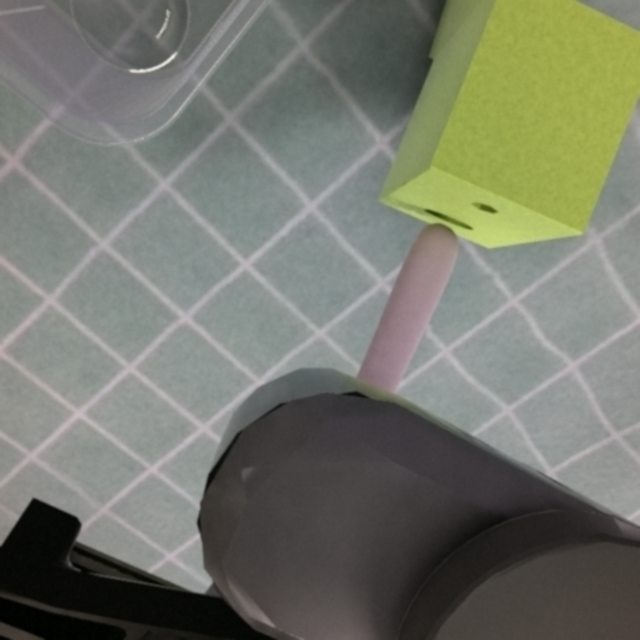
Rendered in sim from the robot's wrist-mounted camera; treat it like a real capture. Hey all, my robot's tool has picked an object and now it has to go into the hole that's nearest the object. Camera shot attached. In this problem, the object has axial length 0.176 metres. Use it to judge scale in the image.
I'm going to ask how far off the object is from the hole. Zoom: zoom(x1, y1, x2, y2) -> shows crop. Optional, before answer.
zoom(380, 160, 580, 360)
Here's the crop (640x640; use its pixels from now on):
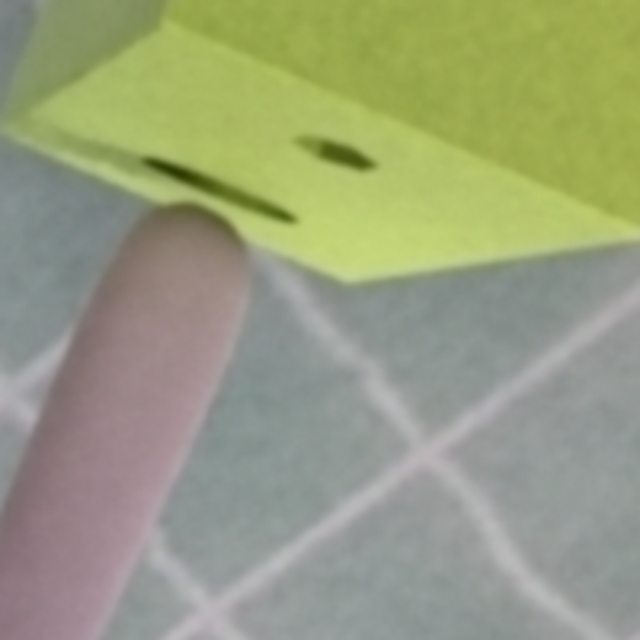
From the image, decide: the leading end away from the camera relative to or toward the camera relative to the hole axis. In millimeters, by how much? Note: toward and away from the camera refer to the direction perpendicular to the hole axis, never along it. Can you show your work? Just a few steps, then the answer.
Leading end at (211,210), hole at (219,190)
Gap along the axis ≈ 2.4 mm
Pushed straight in, it lands at (219,189)
Its miss has a component of 0.4 px toward the camera
Scale that way ≈ 1.96 px/mm
Offset = 0.4 / 1.96 = 0.2 mm
Answer: 0.2 mm toward
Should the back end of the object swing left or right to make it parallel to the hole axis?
Right
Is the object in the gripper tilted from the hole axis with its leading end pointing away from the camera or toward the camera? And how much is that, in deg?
13 deg away
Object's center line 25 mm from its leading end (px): (118,412)
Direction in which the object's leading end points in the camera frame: [0.43, -0.88, 0.21]
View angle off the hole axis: 78 deg
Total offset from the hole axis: 0.2 mm
